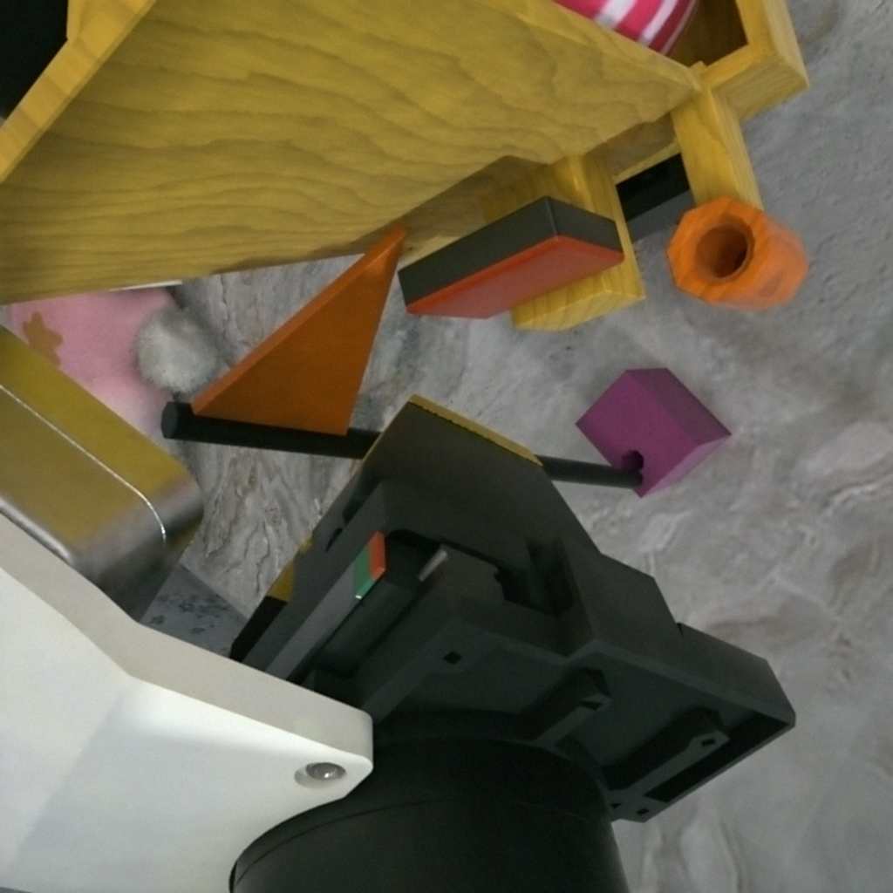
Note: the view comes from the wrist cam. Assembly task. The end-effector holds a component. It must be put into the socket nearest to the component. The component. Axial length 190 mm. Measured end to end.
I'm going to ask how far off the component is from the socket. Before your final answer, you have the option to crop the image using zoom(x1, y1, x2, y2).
zoom(570, 440, 670, 540)
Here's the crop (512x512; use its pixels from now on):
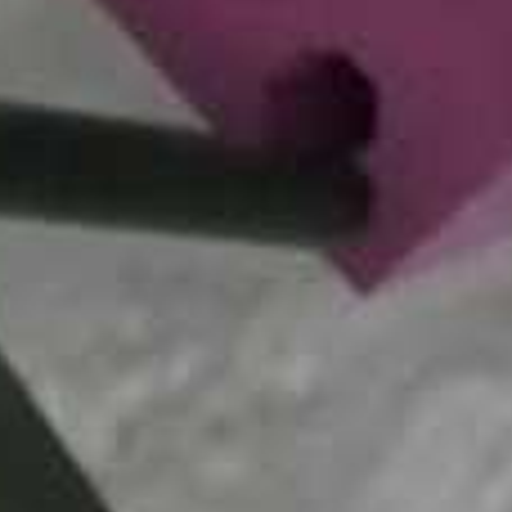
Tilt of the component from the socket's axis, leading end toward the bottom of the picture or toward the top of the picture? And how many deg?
down, 14°
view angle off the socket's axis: 23°
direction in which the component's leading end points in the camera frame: [0.70, 0.10, 0.71]
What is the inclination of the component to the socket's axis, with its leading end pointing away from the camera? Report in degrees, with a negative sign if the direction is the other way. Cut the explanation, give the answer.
-4
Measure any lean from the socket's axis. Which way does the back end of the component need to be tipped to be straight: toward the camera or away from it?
The back end needs to be tipped toward the camera.
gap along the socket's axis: 1.0 mm
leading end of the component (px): [338, 202]
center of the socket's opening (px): [320, 109]
